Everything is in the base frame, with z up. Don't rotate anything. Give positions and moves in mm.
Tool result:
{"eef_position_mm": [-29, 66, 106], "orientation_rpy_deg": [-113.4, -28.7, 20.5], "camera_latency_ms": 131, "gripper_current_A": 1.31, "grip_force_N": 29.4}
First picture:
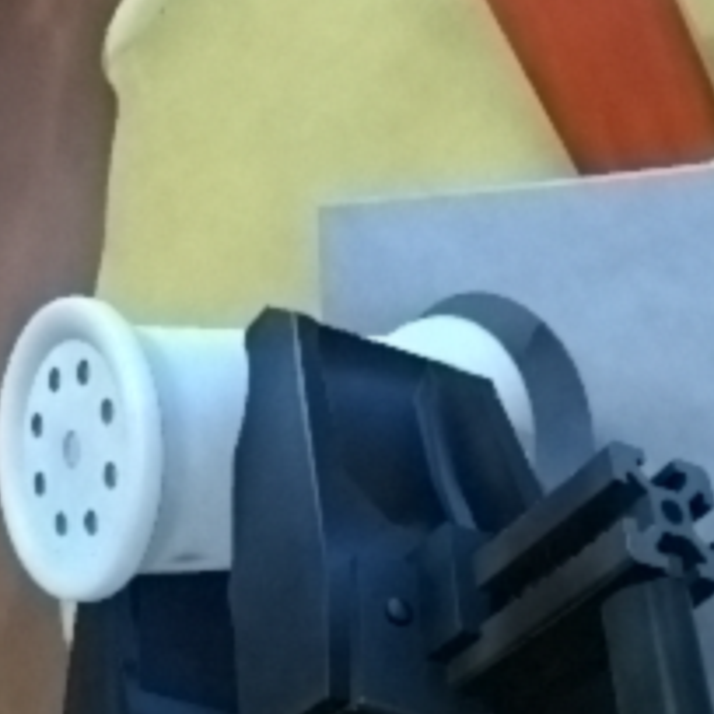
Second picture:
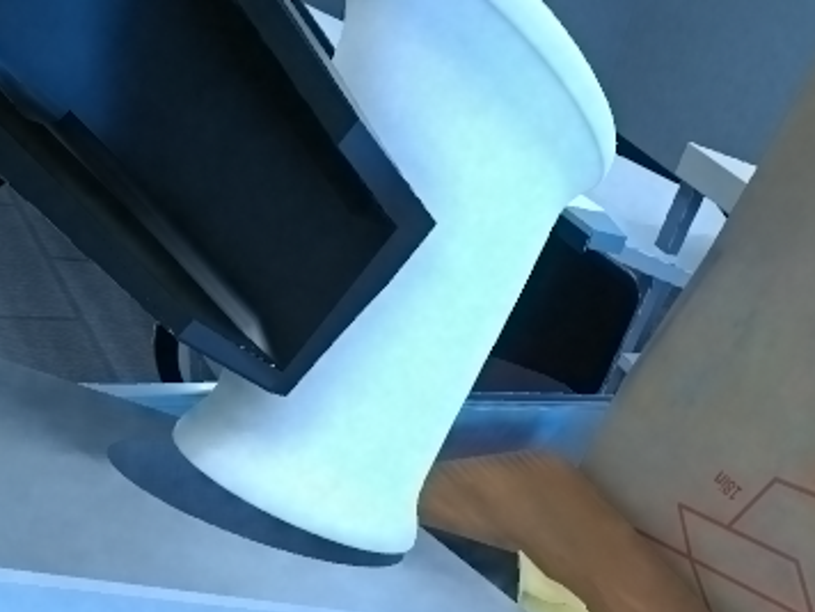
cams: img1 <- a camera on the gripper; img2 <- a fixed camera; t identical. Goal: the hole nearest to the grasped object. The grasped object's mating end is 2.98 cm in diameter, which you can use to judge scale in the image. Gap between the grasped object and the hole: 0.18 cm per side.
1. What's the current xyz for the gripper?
[-29, 66, 106]
